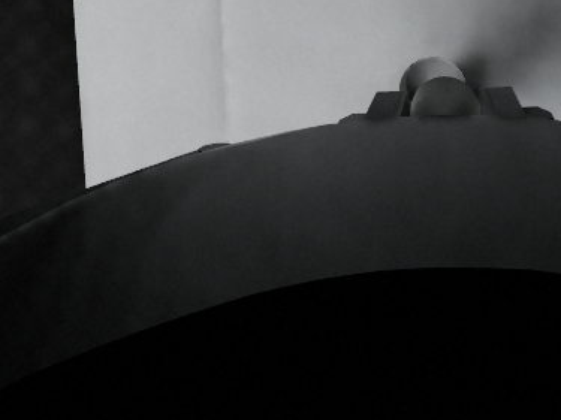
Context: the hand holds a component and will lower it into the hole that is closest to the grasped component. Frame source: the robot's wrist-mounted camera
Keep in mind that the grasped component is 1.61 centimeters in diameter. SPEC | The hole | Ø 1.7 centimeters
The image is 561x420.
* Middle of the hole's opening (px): [433, 91]
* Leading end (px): [444, 107]
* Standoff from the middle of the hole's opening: 6.0 mm
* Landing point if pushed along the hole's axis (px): [448, 102]
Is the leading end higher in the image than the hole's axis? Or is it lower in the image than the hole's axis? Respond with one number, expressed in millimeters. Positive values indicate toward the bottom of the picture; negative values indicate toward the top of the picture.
2.6
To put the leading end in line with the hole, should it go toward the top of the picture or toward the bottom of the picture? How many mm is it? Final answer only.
2.6 mm up
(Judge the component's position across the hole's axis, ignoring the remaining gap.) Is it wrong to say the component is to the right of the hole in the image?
No
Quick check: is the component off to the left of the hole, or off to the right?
It's off to the right.
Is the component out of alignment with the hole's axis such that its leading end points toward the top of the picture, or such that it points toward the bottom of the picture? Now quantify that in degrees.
4° up
